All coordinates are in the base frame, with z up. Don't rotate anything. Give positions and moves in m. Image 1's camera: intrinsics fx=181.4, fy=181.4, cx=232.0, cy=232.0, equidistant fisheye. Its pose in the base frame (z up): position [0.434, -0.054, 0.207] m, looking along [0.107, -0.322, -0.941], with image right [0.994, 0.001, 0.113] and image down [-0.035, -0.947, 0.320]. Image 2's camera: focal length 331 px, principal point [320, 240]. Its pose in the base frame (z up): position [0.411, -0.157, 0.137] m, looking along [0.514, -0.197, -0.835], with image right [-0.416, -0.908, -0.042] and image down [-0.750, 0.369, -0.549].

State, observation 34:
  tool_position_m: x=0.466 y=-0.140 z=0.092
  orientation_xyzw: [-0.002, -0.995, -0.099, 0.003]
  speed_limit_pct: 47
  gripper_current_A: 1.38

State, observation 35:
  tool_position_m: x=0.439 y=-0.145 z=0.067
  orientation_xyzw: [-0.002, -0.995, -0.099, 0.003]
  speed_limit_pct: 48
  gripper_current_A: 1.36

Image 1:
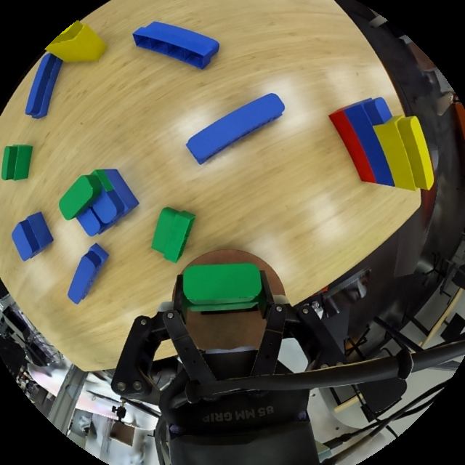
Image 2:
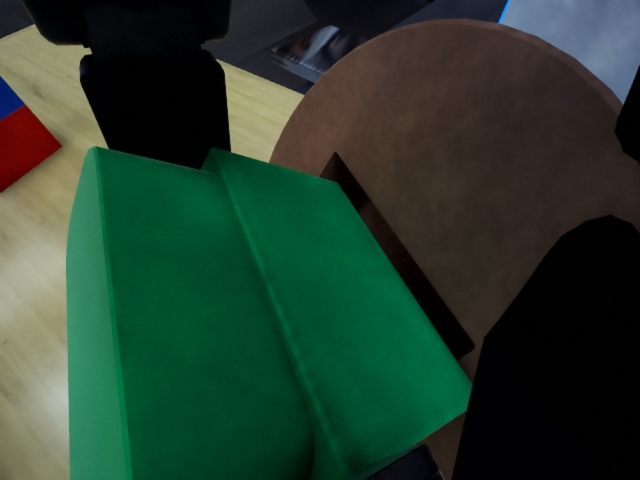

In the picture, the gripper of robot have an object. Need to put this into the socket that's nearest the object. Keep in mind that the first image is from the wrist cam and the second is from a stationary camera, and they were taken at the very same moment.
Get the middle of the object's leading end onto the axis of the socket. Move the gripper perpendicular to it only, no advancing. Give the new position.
x=0.449 y=-0.146 z=0.068
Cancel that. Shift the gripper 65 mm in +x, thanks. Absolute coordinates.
x=0.504 y=-0.145 z=0.067
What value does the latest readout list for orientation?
[-0.002, -0.995, -0.099, 0.003]
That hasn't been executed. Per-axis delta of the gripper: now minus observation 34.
x=-0.027 y=-0.005 z=-0.025
